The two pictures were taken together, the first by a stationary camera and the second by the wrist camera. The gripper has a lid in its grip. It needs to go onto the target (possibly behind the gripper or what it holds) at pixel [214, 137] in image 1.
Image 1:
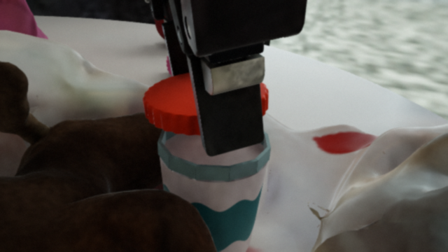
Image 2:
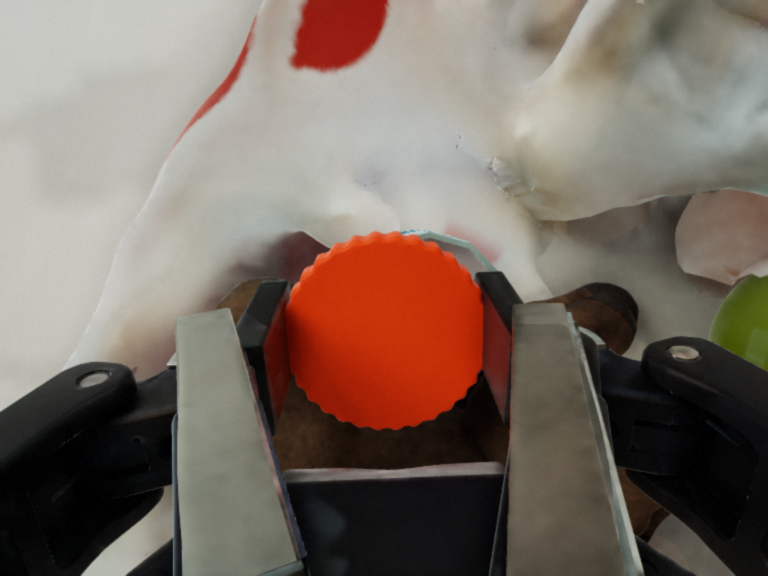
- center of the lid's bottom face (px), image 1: (206, 107)
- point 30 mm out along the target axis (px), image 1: (218, 66)
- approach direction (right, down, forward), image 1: [-0.05, 0.90, 0.43]
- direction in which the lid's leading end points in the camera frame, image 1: [0.04, 0.89, 0.46]
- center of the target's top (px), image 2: (427, 316)
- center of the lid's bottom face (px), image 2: (385, 328)
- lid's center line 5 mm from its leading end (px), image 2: (386, 336)
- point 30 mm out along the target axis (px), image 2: (440, 351)
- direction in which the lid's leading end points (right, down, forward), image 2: [-0.02, -0.30, 0.95]
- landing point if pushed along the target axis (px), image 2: (385, 319)
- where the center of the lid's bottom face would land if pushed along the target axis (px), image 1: (206, 125)
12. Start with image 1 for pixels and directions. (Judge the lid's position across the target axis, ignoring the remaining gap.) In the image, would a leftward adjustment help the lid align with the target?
No
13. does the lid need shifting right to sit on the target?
yes
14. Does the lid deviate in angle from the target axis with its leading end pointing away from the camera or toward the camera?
away
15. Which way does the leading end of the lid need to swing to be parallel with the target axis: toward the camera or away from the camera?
toward
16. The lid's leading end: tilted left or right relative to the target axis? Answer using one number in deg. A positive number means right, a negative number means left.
+6
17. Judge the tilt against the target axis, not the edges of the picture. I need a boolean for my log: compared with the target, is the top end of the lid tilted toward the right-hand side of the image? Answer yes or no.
no
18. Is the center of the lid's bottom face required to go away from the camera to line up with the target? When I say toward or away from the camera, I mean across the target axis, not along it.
no
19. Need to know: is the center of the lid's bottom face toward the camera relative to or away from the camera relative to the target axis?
away
